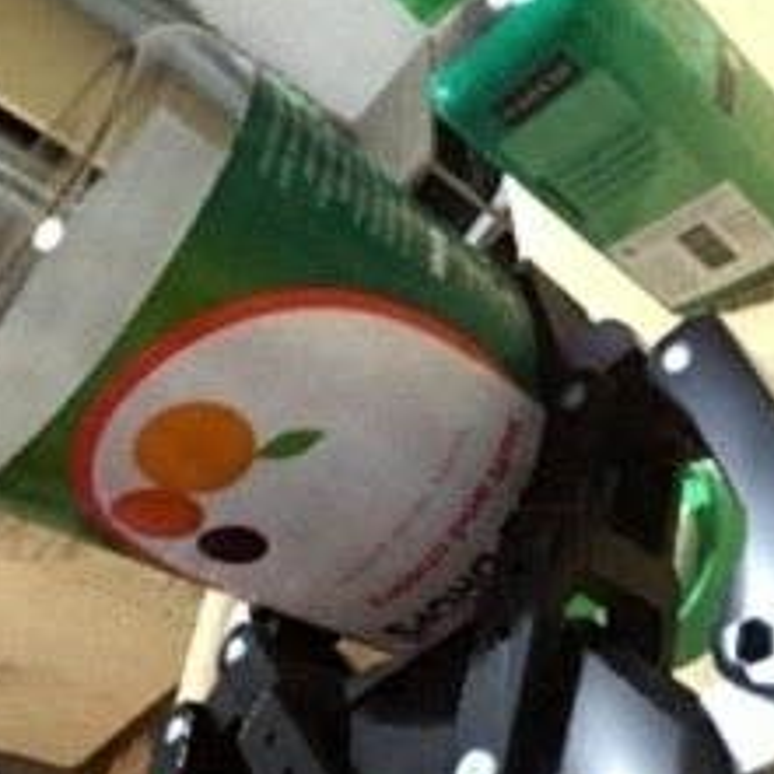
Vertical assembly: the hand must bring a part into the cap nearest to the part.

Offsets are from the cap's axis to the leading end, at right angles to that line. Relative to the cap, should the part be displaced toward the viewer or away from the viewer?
Away from the viewer
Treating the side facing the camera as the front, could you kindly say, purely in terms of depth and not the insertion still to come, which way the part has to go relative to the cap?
Toward the back
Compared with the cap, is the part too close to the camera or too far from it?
Too close
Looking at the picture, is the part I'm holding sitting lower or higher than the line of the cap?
lower
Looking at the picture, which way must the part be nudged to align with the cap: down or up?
Up
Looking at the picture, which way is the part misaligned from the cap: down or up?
Down
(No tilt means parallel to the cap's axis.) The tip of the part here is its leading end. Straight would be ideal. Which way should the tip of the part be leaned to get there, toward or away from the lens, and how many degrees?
Toward the lens, 7.9°
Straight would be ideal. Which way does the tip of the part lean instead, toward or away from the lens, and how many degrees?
Away from the lens, 7.9°
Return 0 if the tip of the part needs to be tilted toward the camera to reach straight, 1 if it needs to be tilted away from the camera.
0
